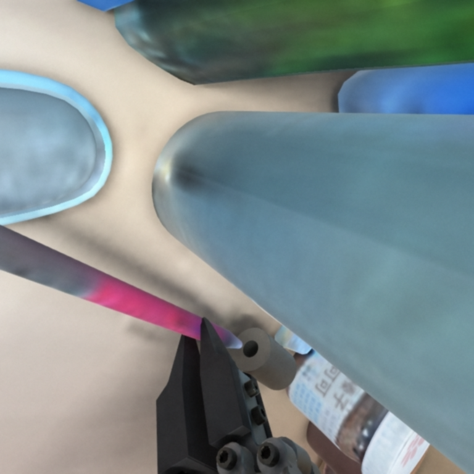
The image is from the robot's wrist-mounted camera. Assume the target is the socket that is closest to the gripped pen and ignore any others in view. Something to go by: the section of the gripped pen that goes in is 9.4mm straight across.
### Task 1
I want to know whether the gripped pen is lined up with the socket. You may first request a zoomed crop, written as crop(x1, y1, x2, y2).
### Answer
crop(200, 300, 300, 400)
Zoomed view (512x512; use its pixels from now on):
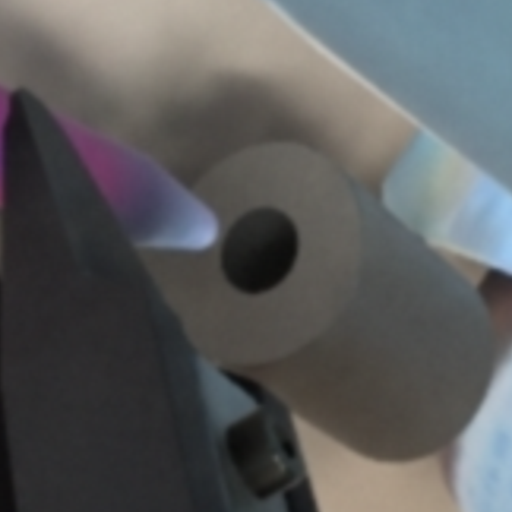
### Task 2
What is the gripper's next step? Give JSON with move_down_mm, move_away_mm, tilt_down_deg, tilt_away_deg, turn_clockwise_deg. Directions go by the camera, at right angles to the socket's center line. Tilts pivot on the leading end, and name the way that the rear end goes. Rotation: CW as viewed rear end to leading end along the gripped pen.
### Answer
{"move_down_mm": -2.0, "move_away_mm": 0.0, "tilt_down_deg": -6, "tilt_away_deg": 10, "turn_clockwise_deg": 0}
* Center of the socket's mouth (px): [259, 249]
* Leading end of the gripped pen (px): [200, 228]
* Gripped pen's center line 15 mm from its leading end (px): [139, 203]
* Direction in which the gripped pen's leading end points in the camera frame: [0.42, 0.42, 0.80]
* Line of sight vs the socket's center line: 34 degrees
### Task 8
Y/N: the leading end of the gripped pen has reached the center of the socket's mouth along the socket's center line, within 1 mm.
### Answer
No
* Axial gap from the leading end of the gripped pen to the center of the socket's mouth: 12 mm
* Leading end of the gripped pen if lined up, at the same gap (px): [210, 213]
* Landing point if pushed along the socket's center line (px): [249, 264]
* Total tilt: 12 degrees
